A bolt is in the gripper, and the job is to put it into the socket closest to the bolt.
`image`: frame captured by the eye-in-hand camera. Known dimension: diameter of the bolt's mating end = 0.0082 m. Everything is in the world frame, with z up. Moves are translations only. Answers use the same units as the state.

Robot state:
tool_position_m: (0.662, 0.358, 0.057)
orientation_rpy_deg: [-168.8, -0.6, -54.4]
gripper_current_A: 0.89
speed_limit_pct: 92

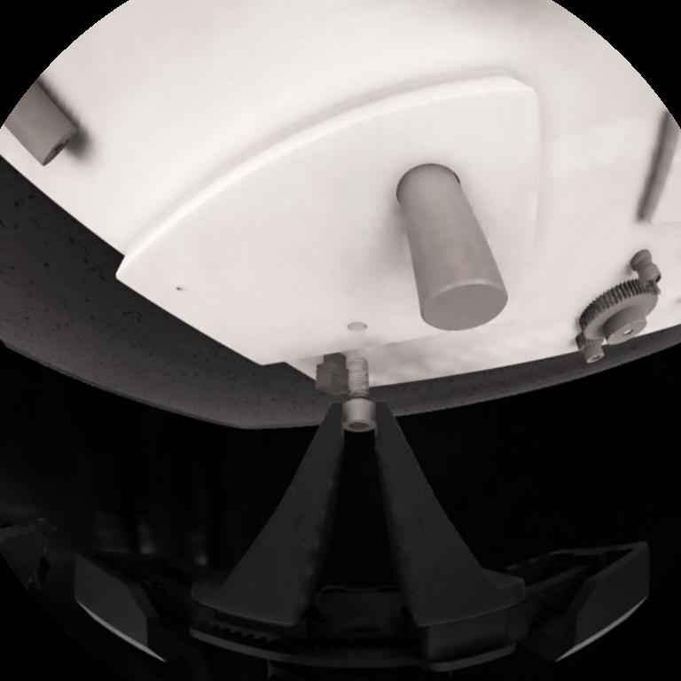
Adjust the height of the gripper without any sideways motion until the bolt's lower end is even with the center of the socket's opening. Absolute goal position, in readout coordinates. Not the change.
(0.662, 0.358, 0.039)
